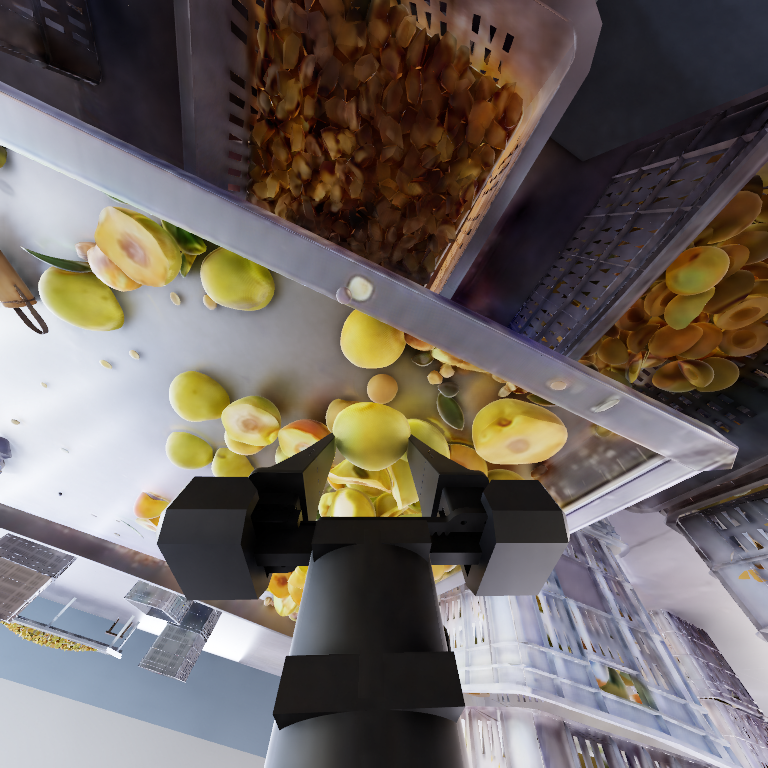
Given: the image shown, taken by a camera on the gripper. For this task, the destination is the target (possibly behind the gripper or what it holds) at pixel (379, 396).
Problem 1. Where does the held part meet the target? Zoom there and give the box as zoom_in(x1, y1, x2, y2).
zoom_in(320, 380, 430, 490)
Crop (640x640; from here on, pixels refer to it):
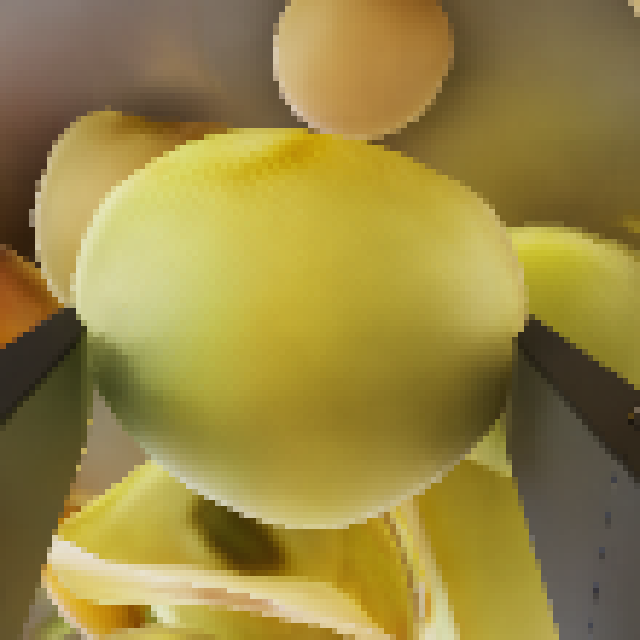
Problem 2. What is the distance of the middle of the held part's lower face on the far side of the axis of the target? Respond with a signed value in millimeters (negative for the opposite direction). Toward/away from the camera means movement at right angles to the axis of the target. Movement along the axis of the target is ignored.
6.5
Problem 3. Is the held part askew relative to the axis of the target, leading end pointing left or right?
Left
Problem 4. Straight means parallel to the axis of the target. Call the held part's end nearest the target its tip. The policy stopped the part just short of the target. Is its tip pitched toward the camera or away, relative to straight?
Its tip is pitched away from the camera.
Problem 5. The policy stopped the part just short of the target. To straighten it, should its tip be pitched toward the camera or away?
Its tip should be pitched toward the camera.
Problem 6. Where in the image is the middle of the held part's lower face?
(298, 302)
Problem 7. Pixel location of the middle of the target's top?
(348, 94)
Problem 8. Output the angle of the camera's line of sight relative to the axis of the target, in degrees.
37.6
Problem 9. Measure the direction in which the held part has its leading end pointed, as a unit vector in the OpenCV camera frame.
[-0.04, -0.44, 0.90]
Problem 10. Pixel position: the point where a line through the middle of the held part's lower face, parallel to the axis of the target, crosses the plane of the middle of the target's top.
(351, 127)
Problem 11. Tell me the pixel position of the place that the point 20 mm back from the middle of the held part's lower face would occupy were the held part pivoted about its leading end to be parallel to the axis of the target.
(266, 408)
